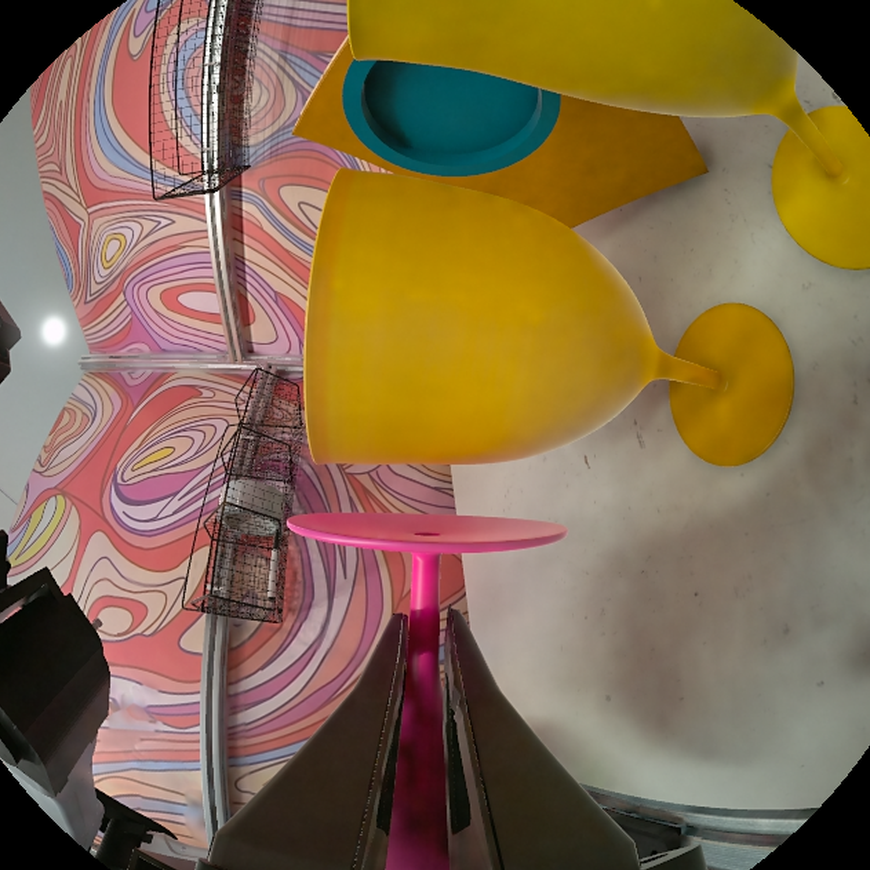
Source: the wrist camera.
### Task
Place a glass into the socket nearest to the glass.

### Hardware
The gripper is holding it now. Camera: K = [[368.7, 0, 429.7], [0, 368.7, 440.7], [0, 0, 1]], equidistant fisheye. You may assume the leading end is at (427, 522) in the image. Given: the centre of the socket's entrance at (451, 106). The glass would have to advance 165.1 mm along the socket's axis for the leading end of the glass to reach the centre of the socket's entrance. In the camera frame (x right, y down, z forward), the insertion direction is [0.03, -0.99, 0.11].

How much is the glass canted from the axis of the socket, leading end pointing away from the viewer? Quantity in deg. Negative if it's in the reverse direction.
1.1
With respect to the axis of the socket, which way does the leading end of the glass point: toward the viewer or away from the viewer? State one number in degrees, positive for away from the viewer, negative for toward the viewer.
1.1
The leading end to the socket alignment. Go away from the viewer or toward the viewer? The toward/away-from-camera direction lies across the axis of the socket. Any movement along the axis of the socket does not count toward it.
Toward
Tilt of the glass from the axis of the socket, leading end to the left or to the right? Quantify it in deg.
0.2° left
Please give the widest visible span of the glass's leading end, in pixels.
282
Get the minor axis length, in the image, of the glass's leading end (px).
29
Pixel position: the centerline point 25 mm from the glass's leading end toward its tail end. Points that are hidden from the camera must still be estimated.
(425, 609)
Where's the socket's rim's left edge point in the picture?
(361, 108)
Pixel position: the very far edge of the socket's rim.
(449, 165)
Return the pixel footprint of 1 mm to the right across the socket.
2.4
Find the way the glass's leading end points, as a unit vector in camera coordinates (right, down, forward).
[0.03, -0.99, 0.13]
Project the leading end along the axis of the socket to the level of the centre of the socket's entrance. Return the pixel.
(441, 117)
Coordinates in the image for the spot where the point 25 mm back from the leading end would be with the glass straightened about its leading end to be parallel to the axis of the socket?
(424, 608)
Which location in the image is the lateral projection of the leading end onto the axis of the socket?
(444, 525)
